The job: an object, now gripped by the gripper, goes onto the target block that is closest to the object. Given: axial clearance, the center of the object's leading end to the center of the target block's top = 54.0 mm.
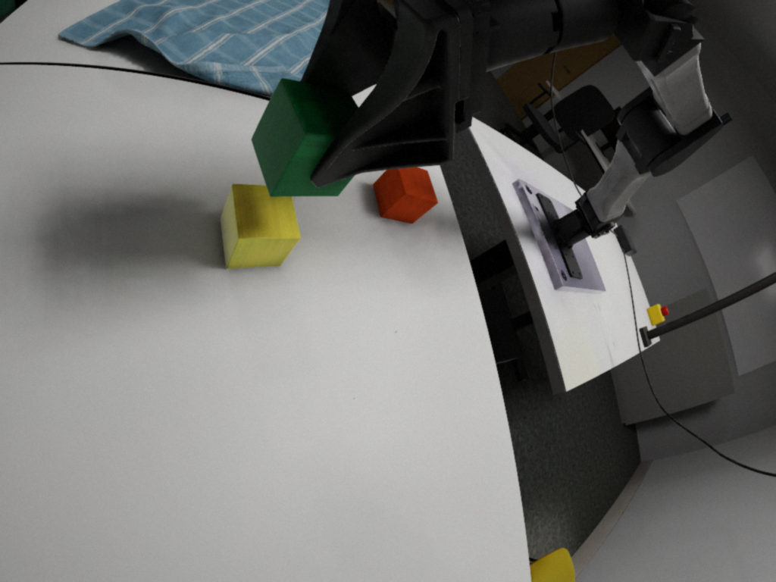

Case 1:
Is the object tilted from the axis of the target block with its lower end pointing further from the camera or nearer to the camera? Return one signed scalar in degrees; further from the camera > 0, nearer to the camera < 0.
-3.9
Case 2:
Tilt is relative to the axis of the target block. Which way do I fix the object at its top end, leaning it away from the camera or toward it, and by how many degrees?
Toward the camera, 3.9°
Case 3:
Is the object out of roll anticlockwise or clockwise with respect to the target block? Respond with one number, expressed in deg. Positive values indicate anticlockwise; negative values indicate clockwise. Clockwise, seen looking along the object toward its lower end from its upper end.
6.9
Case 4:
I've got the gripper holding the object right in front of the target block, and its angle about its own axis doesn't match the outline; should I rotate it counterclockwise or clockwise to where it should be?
Rotate it 6.9° clockwise.
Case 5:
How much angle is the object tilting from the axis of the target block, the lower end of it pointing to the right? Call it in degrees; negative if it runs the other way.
-0.1
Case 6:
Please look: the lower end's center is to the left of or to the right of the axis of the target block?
right
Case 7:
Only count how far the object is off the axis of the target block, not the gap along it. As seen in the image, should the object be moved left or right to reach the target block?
Left
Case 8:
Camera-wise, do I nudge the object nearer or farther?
farther
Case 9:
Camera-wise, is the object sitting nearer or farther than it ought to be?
nearer
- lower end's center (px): [294, 167]
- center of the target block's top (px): [266, 210]
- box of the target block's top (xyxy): [232, 183, 301, 238]
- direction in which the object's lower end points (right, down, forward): [-0.58, 0.43, 0.69]
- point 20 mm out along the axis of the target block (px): [274, 194]
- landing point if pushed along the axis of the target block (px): [268, 213]
